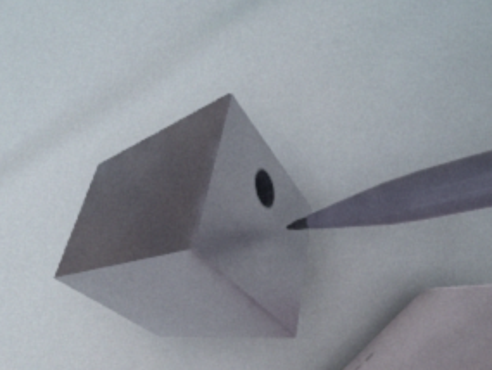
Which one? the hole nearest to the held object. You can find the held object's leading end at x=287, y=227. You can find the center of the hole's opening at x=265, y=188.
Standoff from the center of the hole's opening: 1 mm
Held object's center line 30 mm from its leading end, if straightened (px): x=476, y=187
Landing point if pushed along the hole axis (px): x=281, y=228

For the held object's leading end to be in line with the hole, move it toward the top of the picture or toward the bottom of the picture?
Up

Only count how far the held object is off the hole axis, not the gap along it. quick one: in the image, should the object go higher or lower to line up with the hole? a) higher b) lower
a

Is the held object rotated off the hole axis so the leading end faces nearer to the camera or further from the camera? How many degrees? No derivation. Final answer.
Further, 5 deg

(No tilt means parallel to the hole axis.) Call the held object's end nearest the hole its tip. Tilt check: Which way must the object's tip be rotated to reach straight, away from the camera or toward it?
The tip must be rotated 5° toward the camera.

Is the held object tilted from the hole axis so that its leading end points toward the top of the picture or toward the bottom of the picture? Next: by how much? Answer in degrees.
Down, 1 deg

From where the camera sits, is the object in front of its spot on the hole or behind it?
behind

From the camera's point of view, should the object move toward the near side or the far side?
Toward the near side.
